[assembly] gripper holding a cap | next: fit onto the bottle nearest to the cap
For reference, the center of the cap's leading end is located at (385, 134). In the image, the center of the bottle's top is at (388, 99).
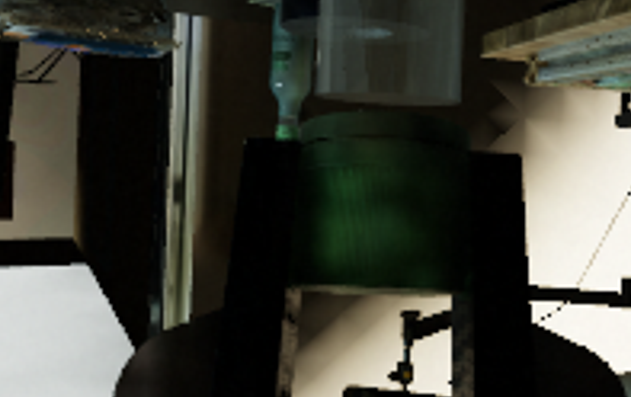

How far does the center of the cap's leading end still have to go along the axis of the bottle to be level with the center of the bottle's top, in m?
0.0050 m
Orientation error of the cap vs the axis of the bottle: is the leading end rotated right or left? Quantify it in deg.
0 deg
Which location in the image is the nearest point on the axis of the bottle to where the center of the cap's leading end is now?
(386, 134)
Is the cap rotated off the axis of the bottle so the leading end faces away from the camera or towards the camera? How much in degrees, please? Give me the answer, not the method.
14 deg away
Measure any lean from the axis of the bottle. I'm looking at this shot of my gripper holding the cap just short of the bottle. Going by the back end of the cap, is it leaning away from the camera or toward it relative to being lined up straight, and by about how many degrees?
Toward the camera, 14°
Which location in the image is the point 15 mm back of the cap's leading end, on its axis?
(380, 237)
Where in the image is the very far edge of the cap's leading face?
(384, 154)
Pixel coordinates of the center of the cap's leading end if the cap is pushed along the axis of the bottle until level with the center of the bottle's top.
(387, 100)
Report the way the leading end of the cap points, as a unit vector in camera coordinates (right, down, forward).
[0.04, -0.97, 0.25]
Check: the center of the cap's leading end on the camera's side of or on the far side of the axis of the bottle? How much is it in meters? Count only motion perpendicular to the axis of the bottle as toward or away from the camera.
Unclear from this view: somewhere between 0.0110 m to the camera's side and 0.0150 m to the far side. A closer look or another angle would help.
